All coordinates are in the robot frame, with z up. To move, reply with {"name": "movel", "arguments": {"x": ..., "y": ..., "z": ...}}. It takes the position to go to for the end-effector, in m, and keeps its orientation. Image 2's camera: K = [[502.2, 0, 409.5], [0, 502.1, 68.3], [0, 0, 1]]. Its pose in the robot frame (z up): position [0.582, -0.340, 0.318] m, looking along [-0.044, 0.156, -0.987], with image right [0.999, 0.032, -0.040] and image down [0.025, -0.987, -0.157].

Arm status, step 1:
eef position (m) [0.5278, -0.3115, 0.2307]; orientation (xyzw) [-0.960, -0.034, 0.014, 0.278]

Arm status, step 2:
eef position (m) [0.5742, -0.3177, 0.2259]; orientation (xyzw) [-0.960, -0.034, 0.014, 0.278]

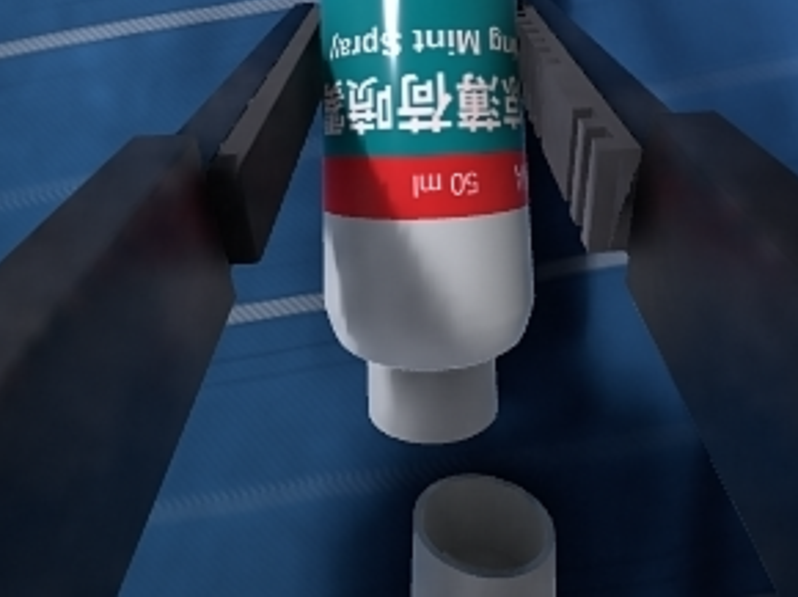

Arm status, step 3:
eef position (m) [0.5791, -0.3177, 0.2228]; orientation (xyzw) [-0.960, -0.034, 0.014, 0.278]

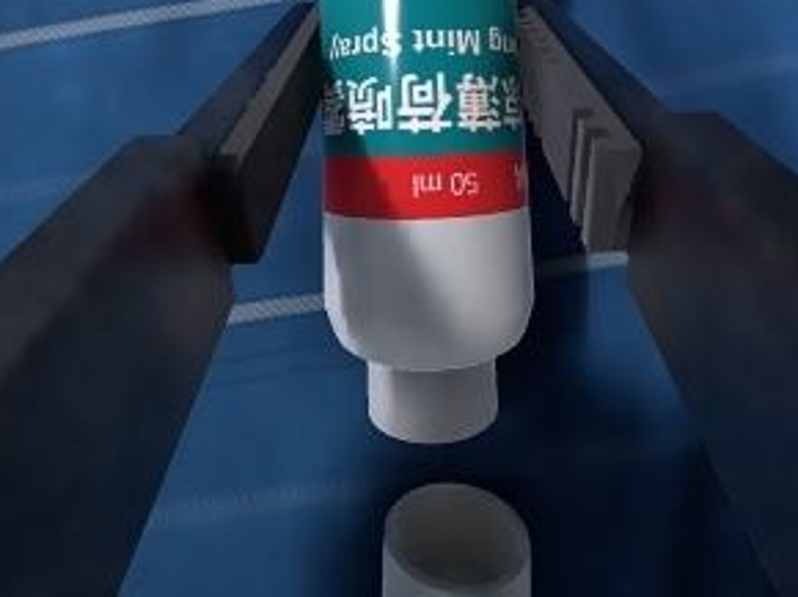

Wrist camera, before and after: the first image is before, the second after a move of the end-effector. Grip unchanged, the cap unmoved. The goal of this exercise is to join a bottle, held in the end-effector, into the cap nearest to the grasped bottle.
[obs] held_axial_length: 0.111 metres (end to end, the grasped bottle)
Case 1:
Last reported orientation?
[-0.960, -0.034, 0.014, 0.278]
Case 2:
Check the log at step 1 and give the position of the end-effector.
[0.5278, -0.3115, 0.2307]
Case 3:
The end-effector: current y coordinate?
-0.3177 m
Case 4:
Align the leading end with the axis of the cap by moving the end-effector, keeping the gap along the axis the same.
{"name": "movel", "arguments": {"x": 0.5837, "y": -0.3176, "z": 0.2137}}
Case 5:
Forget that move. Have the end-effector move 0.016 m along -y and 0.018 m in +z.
{"name": "movel", "arguments": {"x": 0.5791, "y": -0.3337, "z": 0.2408}}
